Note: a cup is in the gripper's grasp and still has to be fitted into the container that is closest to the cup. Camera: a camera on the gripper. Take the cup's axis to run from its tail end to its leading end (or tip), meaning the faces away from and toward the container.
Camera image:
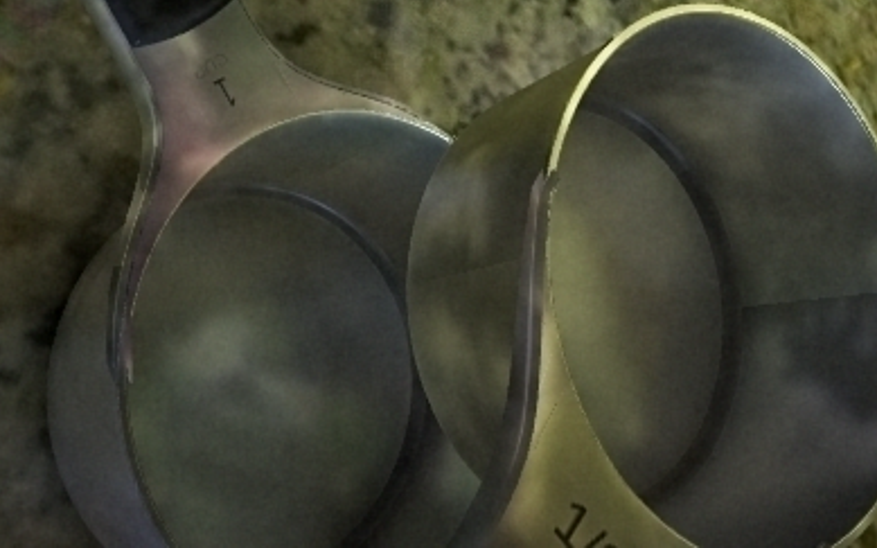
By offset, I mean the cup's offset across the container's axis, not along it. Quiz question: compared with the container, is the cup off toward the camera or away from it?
Away from it

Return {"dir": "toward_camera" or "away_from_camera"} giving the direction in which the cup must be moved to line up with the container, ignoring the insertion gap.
{"dir": "toward_camera"}

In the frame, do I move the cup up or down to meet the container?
down

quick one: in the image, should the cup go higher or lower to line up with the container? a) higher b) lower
b
